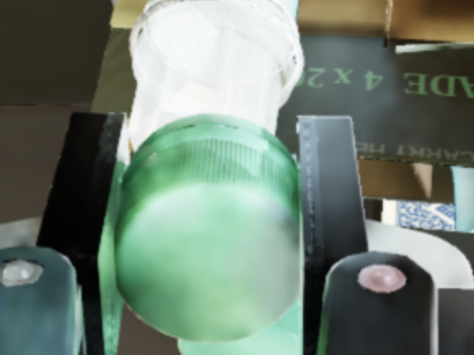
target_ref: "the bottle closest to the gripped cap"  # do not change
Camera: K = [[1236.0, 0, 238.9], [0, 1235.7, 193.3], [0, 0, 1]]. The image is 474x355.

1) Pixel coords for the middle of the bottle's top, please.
(199, 149)
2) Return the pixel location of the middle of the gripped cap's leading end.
(213, 191)
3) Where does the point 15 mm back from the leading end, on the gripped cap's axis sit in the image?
(209, 252)
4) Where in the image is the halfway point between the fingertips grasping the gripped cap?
(214, 171)
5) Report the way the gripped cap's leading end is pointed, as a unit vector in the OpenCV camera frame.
[0.02, -0.52, 0.86]
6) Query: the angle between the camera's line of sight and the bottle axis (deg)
54°
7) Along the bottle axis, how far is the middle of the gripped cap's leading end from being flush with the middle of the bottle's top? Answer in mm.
6.6 mm
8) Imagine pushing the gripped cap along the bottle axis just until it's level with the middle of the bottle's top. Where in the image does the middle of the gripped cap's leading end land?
(219, 153)
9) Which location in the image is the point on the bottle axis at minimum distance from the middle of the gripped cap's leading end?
(193, 187)
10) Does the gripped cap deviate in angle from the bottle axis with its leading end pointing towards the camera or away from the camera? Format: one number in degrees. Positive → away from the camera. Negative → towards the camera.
25
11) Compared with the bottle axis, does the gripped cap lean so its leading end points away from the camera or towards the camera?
away
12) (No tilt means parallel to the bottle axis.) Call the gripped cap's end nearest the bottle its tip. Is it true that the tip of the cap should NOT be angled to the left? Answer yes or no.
yes
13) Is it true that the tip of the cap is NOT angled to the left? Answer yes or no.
no
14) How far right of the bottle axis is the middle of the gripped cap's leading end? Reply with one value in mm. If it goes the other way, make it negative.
2.8
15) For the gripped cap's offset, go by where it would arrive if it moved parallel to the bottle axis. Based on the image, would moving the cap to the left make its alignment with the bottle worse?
No
